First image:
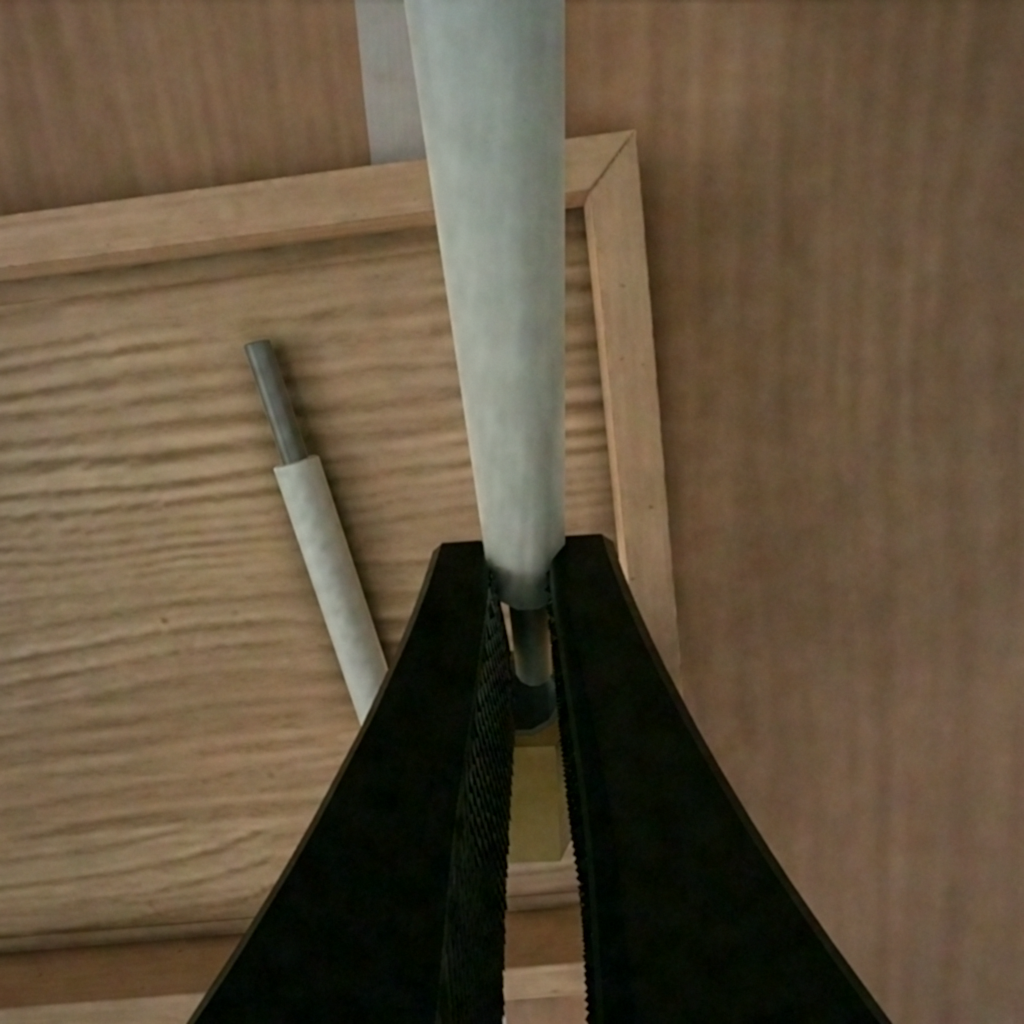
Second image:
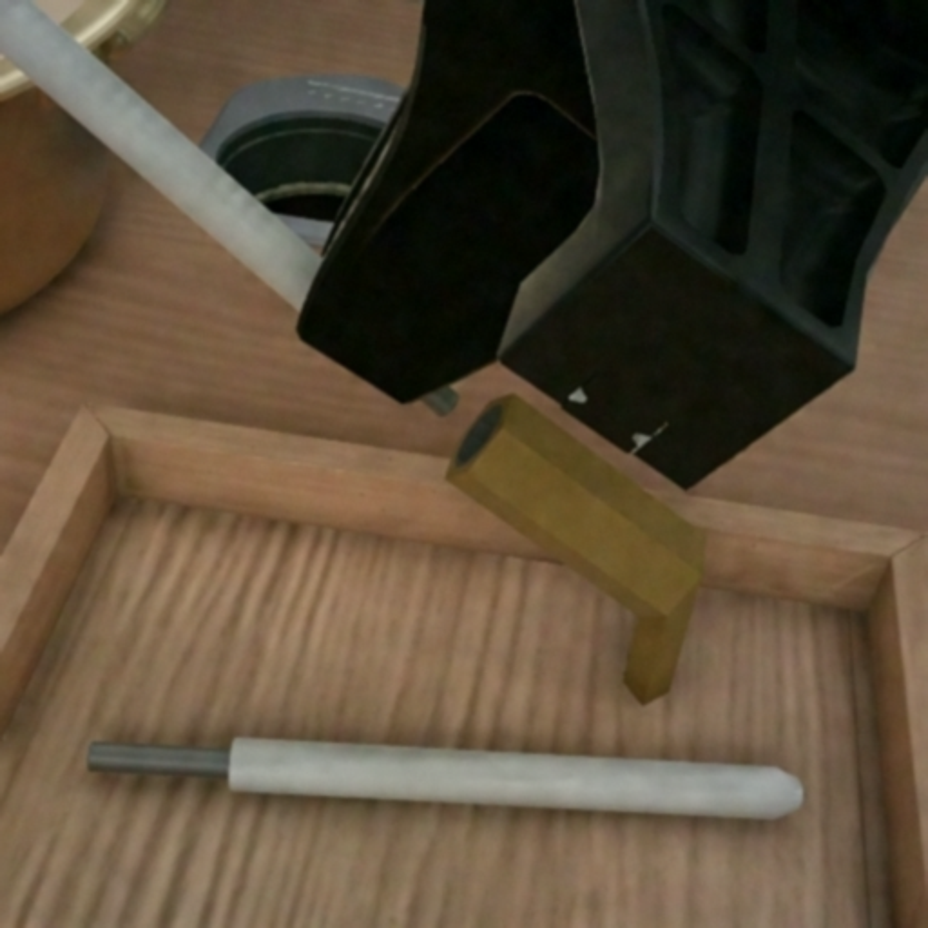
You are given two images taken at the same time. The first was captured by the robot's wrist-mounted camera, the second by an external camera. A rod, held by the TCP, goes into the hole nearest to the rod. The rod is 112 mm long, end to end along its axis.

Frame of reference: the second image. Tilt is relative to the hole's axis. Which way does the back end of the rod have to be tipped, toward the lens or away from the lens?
Away from the lens
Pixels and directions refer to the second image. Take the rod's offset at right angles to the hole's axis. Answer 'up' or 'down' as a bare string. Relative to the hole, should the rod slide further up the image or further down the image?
down
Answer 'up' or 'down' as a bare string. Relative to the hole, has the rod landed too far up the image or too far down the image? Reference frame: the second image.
up
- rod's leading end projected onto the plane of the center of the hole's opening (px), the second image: (479, 428)
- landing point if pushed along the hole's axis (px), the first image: (535, 694)
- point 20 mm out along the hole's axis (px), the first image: (512, 608)
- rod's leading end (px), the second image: (450, 406)
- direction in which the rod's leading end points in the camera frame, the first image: [0.06, 0.61, 0.79]
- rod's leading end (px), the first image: (534, 670)
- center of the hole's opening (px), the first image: (521, 696)
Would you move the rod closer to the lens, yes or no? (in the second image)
Yes
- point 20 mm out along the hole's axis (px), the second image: (375, 361)
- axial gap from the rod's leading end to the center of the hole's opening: 6.0 mm
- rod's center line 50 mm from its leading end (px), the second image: (200, 188)
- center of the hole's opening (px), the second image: (478, 435)
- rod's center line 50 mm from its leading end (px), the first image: (513, 384)
